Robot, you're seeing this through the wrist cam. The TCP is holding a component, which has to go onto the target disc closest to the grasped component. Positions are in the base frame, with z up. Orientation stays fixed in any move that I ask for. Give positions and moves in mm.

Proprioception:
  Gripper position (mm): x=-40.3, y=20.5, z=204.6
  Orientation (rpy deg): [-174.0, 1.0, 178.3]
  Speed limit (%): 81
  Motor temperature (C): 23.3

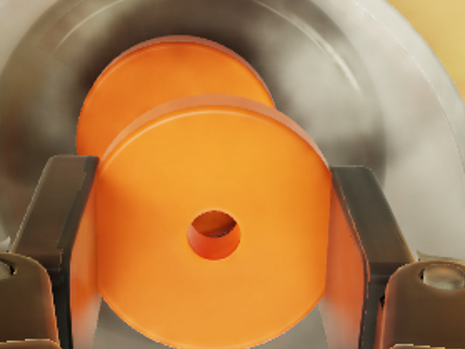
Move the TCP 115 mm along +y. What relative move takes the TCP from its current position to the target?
x=0.0, y=115.0, z=0.0
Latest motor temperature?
23.3 C
